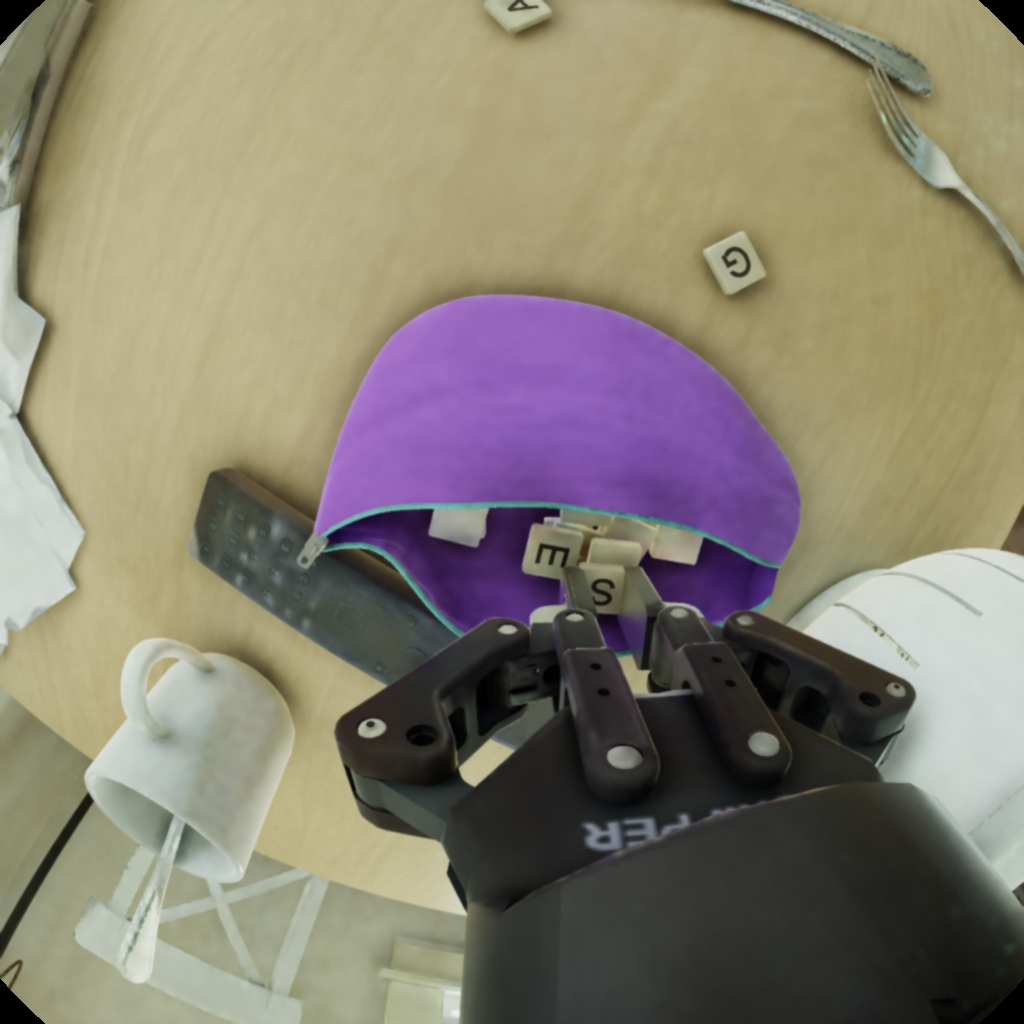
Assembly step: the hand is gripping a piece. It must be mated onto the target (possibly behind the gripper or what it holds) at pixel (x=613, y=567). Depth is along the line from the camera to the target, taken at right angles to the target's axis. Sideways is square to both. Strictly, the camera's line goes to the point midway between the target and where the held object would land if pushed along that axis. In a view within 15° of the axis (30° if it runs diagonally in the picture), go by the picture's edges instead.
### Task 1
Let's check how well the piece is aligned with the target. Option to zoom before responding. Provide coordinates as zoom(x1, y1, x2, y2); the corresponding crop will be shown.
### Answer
zoom(510, 510, 670, 670)
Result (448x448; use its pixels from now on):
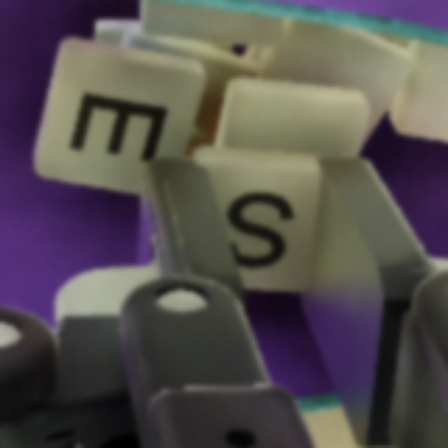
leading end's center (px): (252, 212)
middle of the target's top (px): (289, 162)
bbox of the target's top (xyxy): [205, 89, 374, 229]
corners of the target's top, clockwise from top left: (233, 89), (374, 104), (341, 229), (205, 217)
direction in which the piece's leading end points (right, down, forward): [0.01, -0.38, 0.92]
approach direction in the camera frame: [0.01, -0.38, 0.93]
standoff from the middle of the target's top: 2 mm
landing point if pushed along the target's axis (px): (249, 203)
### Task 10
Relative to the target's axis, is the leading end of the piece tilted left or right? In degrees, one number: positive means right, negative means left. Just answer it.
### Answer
0.3
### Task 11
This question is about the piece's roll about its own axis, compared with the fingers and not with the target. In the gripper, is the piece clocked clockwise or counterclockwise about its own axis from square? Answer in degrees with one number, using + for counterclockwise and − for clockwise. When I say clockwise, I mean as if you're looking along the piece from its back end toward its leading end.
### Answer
-5.1
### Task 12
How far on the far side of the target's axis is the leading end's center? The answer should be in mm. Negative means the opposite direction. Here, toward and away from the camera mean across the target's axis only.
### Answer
4
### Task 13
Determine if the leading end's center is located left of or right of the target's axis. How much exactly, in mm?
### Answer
left, 7 mm
